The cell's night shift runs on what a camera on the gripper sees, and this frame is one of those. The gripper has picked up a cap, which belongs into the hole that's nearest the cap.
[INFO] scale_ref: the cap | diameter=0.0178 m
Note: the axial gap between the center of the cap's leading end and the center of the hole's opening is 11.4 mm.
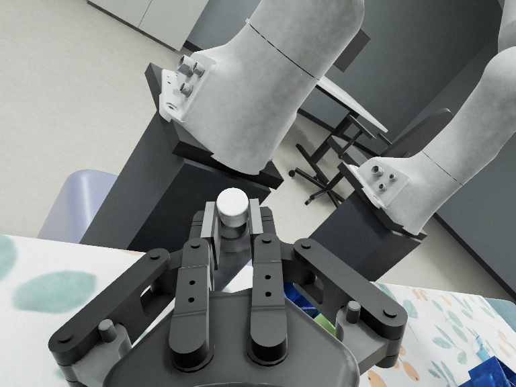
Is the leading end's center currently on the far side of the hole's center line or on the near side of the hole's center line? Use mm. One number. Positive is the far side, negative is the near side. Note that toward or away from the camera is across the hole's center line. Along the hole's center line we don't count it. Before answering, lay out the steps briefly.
Leading end at (234, 213), hole at (230, 224)
Gap along the axis ≈ 11.4 mm
Pushed straight in, it lands at (233, 223)
Its miss has a component of 0.8 px to the far side
Scale that way ≈ 1.34 px/mm
Offset = 0.8 / 1.34 = 0.6 mm
Answer: 0.6

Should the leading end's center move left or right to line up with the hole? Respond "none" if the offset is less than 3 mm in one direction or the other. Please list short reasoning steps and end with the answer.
Leading end at (234, 213), hole at (230, 224)
Gap along the axis ≈ 11.4 mm
Pushed straight in, it lands at (233, 223)
Its miss has a component of 2.7 px right
Scale that way ≈ 1.58 px/mm
Offset = 2.7 / 1.58 = 1.7 mm
Answer: none

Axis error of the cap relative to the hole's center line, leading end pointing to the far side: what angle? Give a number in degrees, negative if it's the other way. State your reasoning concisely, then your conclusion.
Leading end at (234, 213)
10 mm back along its center line: (233, 207)
If it were straight, that would be at (234, 204)
The difference has a component of 2.7 px to the near side
At about 1.4 px/mm, that's 2.7 / 1.4 = 1.9 mm
Its rear end leans asin(1.9 / 10) = 11° that way, so its leading end points to the far side
Answer: 11
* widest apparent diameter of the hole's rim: 31 px
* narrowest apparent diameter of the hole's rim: 26 px
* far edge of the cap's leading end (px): (234, 200)
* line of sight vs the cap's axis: 23°
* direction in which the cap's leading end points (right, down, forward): [0.00, 0.44, 0.90]
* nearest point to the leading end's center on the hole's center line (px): (231, 214)
